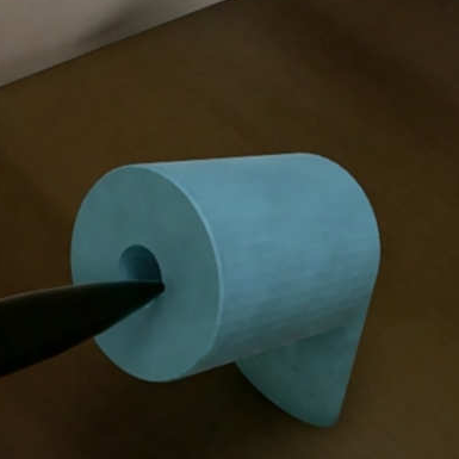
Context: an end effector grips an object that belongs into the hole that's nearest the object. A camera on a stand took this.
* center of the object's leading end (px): (162, 286)
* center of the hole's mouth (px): (139, 276)
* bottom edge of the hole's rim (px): (146, 307)
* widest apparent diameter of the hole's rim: 64 px
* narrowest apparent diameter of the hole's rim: 42 px
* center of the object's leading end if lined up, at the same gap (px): (137, 276)
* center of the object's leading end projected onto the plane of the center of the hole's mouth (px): (164, 285)
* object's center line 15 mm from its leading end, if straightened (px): (89, 301)
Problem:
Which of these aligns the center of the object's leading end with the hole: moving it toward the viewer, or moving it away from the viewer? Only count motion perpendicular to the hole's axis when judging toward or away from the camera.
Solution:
away
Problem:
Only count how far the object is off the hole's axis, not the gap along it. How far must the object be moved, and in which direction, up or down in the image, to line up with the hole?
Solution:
2.3 mm up
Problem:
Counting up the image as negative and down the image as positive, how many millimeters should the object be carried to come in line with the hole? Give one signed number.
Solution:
-2.3 mm
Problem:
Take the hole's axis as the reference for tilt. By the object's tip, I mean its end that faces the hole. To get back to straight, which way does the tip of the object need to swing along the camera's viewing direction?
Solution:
Toward the camera
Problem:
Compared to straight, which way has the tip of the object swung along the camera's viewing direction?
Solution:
Away from the camera
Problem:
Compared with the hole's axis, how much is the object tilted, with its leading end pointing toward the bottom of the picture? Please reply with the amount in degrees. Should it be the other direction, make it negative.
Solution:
-4.0
